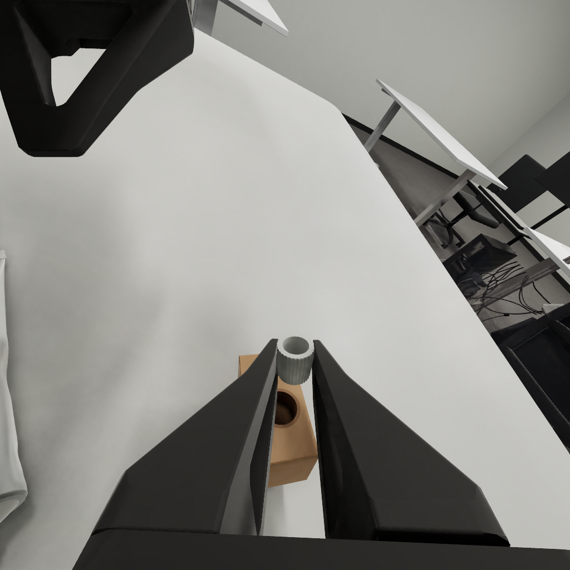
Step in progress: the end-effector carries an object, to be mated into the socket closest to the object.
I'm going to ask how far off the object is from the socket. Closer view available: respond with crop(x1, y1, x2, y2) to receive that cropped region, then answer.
crop(220, 330, 350, 460)
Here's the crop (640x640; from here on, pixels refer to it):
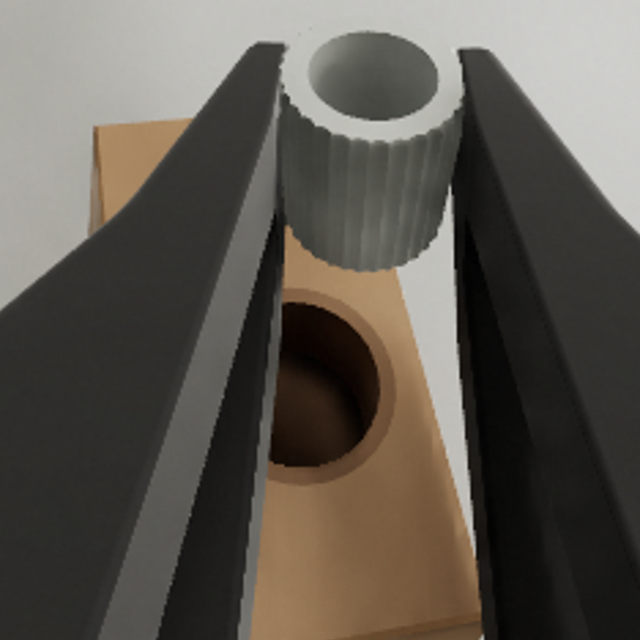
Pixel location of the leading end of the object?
(362, 213)
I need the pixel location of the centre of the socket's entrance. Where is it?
(297, 380)
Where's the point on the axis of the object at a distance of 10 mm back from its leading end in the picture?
(368, 129)
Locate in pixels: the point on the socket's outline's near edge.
(275, 463)
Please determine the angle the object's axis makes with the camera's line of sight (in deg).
43.2°
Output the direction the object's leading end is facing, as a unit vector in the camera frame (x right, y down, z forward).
[-0.04, 0.88, 0.47]
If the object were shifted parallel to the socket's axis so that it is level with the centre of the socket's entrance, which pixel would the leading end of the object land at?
(324, 353)
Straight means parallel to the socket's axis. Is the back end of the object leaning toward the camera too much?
No
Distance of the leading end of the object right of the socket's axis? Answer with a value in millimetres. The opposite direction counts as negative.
1.9
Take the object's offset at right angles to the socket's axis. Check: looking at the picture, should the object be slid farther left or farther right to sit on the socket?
Farther left
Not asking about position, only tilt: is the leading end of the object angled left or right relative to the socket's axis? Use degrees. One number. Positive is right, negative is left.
7.4
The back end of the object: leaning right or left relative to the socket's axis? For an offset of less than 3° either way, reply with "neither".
left
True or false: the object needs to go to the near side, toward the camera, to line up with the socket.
True
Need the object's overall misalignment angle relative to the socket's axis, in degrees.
10.4°
